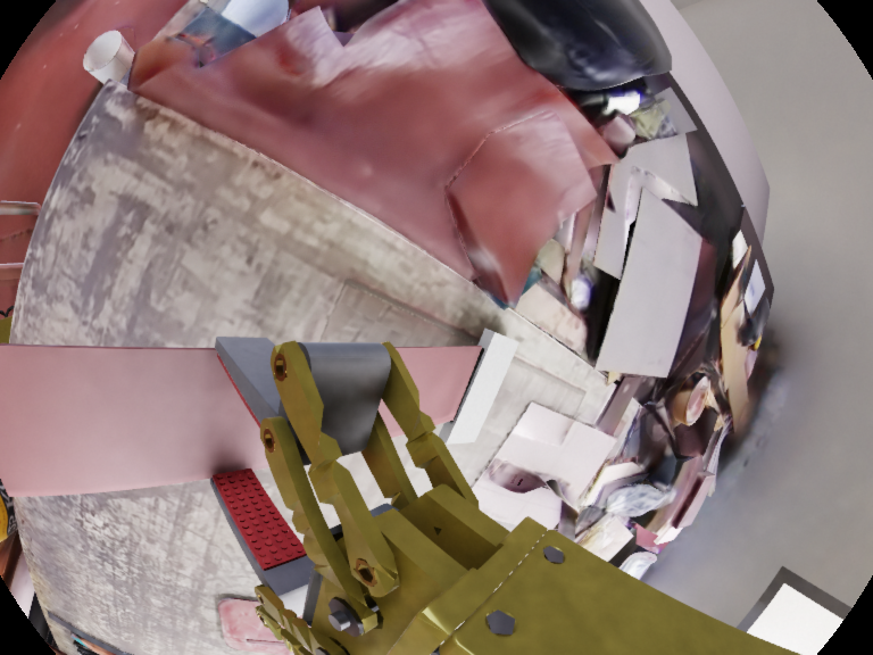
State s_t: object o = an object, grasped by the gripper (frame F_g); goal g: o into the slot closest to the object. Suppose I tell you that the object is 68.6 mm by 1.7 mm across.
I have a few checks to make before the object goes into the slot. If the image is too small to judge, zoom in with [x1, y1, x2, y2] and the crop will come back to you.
[140, 20, 610, 490]
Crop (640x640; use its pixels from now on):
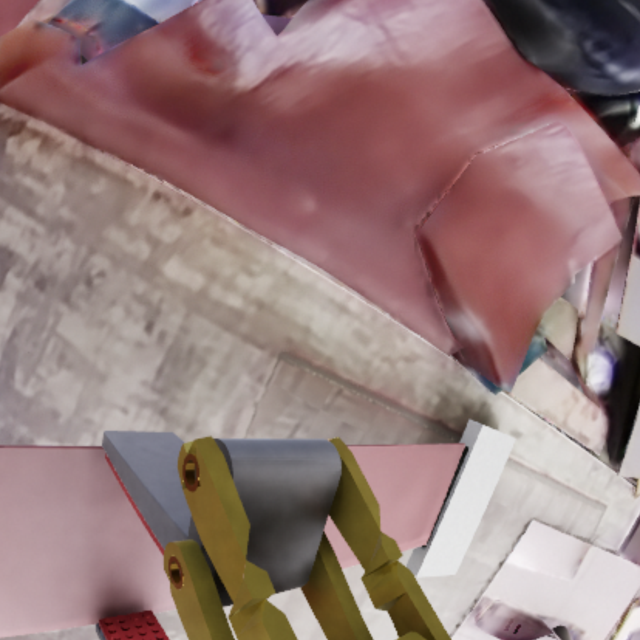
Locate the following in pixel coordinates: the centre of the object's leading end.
(444, 495)
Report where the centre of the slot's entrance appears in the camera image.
(444, 499)
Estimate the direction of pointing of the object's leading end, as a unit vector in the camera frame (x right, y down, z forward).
[0.61, 0.03, 0.79]
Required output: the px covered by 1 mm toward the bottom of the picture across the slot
1.6
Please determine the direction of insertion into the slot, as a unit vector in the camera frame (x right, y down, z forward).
[0.63, 0.22, 0.74]
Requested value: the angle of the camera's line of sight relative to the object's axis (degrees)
33
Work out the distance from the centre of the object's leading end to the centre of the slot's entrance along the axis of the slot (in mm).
8.2
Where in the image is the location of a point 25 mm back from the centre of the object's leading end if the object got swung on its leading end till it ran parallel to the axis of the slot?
(419, 491)
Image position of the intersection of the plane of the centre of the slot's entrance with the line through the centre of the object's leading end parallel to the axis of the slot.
(452, 496)
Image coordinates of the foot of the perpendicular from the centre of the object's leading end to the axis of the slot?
(437, 498)
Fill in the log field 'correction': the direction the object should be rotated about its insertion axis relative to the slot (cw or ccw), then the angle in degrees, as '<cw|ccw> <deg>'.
ccw 3
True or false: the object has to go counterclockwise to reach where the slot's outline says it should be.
True.
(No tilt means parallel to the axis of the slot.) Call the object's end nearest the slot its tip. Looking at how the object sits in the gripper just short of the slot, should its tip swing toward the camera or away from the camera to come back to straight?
Its tip should swing 3° toward the camera.
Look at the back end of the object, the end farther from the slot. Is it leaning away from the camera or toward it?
Toward it
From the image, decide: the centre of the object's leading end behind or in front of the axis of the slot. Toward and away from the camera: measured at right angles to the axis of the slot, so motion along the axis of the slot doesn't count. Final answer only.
in front
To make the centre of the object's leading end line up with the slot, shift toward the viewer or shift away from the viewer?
away
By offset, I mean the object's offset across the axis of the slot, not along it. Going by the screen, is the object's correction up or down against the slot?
The correction is down on the screen.
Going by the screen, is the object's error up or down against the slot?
The error is up on the screen.
